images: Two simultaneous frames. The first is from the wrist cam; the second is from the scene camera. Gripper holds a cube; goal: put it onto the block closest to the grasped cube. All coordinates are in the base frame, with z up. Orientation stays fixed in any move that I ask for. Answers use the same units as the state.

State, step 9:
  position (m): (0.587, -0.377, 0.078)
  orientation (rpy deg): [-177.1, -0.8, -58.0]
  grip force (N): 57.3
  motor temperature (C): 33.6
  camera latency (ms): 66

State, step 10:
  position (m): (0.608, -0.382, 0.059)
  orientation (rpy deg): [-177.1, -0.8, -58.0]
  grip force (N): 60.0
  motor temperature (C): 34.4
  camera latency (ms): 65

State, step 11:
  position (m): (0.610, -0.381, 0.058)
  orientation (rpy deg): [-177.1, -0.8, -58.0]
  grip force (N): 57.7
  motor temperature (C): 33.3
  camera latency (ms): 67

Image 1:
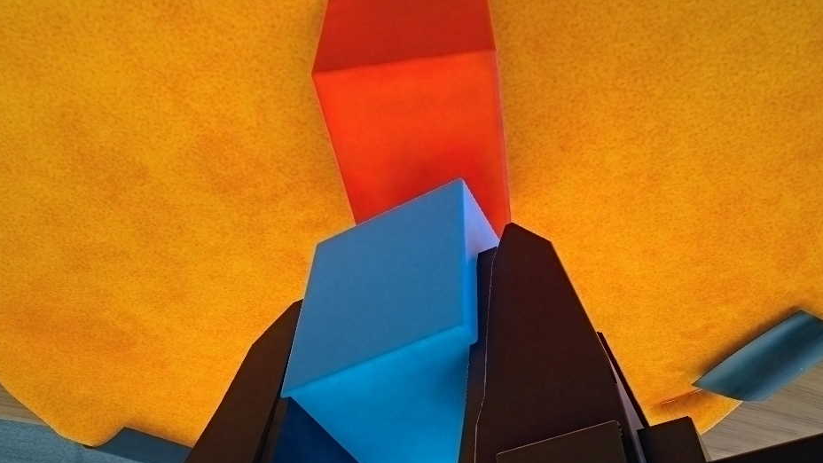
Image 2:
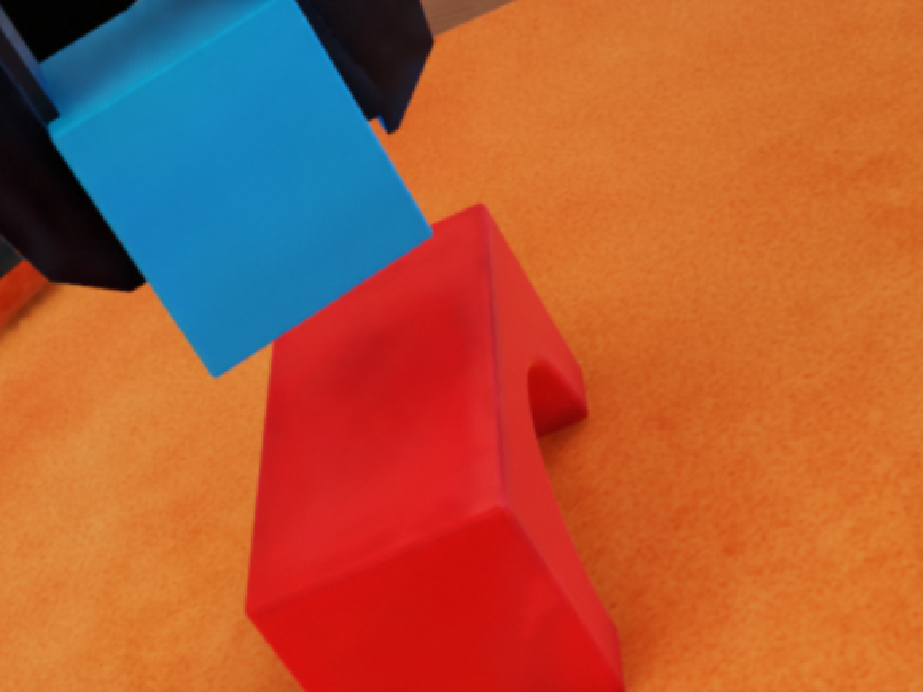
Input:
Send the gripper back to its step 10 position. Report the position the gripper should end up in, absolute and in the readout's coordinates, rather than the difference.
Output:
(0.608, -0.382, 0.059)
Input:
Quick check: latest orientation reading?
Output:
[-177.1, -0.8, -58.0]
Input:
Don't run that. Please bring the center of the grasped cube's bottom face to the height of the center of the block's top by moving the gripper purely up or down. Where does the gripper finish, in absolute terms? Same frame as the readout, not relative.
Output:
(0.610, -0.381, 0.040)
